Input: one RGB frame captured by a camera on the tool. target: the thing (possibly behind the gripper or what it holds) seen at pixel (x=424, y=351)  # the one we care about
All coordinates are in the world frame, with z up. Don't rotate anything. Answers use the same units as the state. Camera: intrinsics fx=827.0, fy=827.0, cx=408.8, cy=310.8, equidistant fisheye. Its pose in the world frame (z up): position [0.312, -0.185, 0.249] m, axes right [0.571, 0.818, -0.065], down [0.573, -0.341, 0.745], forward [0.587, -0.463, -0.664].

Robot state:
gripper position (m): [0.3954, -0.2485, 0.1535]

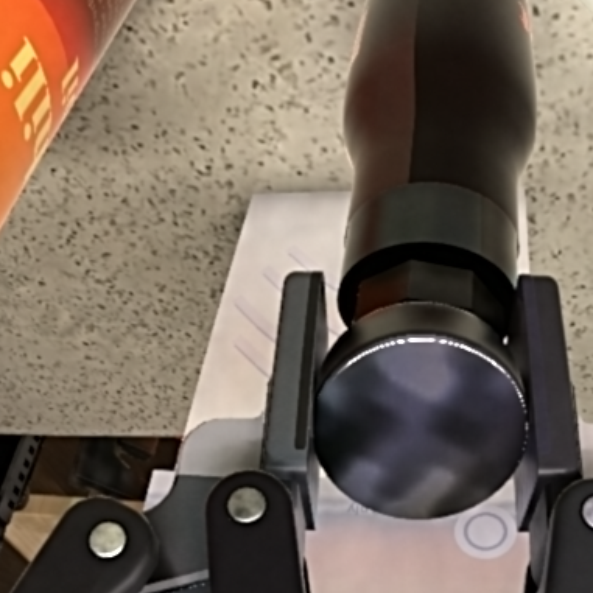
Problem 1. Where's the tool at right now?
[0.3954, -0.2485, 0.1535]
